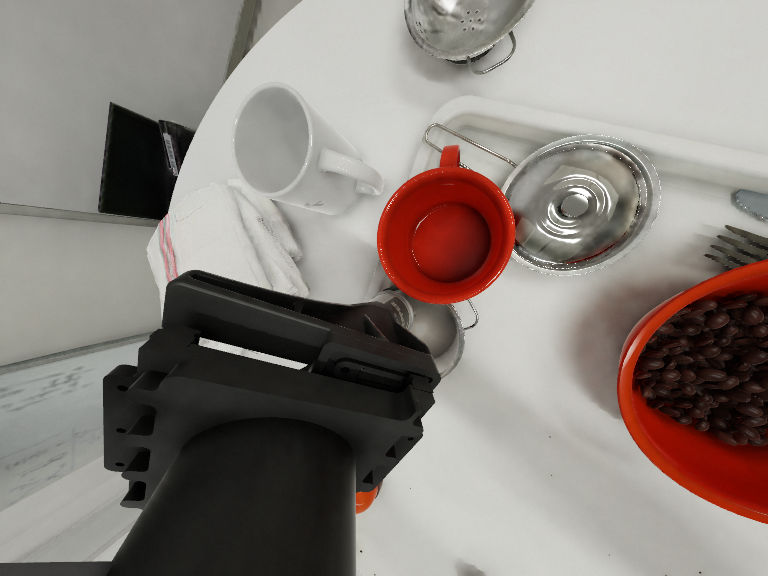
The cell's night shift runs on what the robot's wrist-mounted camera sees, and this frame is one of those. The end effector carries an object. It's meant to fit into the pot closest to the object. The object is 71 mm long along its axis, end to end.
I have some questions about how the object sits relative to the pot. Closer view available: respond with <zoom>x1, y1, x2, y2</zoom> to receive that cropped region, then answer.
<zoom>280, 190, 530, 440</zoom>
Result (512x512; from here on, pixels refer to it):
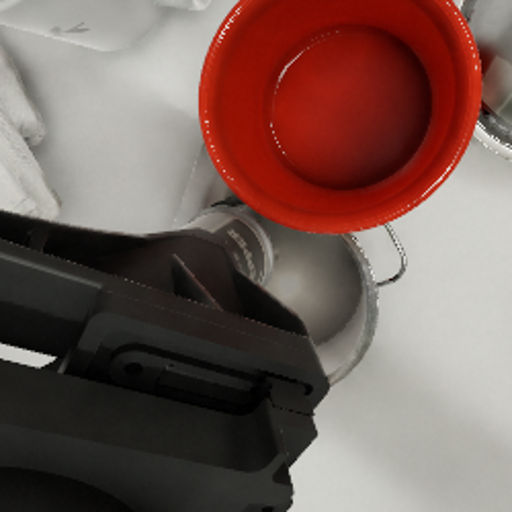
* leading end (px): (226, 254)
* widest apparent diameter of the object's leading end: 101 px
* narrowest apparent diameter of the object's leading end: 88 px
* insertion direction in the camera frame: [0.34, -0.14, 0.93]
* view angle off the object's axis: 29°
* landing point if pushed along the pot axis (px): (230, 251)
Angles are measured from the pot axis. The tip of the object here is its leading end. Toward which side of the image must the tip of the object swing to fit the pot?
Left
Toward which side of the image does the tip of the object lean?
Right
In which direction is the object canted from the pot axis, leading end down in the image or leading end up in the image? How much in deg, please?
up, 2°
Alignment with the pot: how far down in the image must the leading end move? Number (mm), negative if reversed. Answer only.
20
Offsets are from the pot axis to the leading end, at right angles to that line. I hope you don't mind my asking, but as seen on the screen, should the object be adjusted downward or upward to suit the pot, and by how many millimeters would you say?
Downward, 20 mm
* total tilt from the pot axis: 6°
